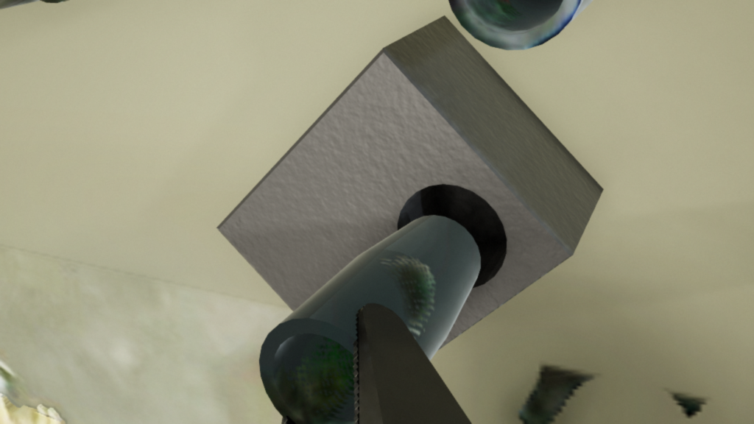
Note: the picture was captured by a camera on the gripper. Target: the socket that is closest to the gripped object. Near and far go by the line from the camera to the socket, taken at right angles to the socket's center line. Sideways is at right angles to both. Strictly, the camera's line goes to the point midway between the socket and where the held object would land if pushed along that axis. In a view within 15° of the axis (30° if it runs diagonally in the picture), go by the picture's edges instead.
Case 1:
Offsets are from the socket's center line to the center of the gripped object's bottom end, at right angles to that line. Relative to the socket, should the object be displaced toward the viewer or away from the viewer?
Toward the viewer

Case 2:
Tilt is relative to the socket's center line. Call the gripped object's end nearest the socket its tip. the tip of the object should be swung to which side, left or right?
left

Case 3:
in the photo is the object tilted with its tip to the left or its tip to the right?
right

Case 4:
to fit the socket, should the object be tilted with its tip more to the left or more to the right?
left
